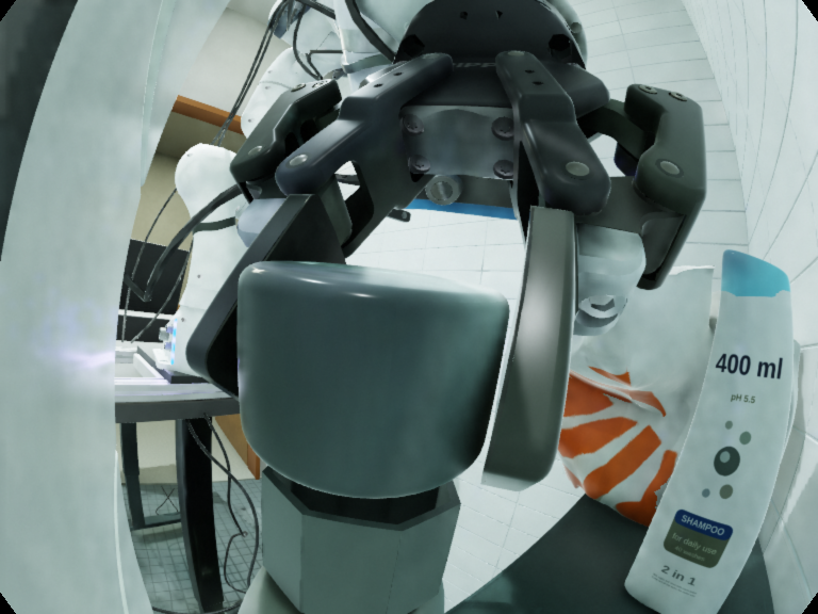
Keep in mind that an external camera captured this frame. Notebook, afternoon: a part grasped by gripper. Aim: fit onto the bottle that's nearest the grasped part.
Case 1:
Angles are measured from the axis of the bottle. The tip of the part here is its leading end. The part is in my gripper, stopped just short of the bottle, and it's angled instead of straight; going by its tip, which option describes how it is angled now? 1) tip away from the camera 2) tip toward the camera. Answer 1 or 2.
1
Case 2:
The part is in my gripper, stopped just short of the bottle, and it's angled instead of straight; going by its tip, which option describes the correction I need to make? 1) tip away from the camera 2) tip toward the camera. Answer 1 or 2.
2
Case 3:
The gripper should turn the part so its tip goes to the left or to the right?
So the tip goes to the left.
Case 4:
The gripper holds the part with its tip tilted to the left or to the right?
The tip is tilted to the right.
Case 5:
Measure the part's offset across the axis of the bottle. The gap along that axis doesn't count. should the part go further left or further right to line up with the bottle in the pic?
further right
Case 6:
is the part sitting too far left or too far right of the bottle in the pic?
too far left
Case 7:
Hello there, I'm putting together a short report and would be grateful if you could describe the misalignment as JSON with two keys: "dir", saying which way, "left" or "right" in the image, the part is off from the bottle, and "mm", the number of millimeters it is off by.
{"dir": "left", "mm": 1.0}
